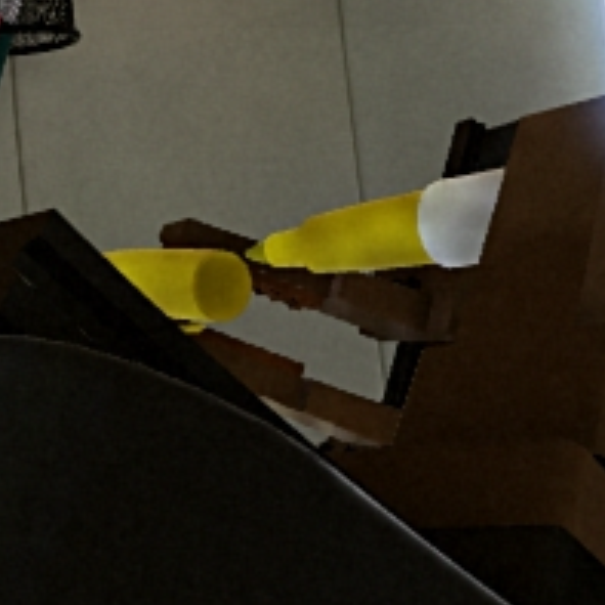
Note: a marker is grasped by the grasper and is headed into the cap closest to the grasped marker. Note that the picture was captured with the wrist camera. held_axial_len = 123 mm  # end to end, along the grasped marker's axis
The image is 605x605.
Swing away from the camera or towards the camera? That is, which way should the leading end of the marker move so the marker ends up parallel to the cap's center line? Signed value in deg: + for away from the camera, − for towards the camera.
12

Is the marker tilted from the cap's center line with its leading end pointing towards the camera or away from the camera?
towards

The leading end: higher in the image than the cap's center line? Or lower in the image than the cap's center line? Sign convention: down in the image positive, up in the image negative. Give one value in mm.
-6

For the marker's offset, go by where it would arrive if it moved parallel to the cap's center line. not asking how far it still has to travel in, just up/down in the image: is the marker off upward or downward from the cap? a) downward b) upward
b

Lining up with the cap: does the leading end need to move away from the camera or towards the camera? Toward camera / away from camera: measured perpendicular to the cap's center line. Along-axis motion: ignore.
away

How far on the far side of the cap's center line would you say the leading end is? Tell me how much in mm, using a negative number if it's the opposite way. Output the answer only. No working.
-11

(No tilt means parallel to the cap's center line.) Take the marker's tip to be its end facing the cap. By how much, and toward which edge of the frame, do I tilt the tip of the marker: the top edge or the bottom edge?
7° toward the top edge

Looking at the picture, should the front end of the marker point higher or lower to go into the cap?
higher

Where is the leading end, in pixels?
[247, 254]

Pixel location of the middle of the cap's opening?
[222, 286]

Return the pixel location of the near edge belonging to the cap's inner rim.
[195, 285]

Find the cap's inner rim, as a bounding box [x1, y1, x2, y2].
[195, 255, 248, 317]

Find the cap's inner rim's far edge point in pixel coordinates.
[248, 287]

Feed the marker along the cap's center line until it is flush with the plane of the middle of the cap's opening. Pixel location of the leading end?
[169, 253]

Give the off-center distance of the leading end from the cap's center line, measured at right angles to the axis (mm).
13 mm
